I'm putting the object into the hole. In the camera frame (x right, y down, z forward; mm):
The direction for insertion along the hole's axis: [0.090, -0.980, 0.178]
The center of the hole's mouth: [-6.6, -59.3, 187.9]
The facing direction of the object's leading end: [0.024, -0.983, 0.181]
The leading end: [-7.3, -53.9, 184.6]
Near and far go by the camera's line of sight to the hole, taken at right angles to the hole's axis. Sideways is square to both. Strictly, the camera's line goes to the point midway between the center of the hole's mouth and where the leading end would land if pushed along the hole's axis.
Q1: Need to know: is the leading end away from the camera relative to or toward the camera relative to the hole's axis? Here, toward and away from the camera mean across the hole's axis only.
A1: Toward

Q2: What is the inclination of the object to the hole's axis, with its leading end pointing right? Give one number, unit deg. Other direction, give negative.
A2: -4

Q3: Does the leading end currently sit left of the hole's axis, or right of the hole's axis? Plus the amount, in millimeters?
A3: Left, 0.3 mm
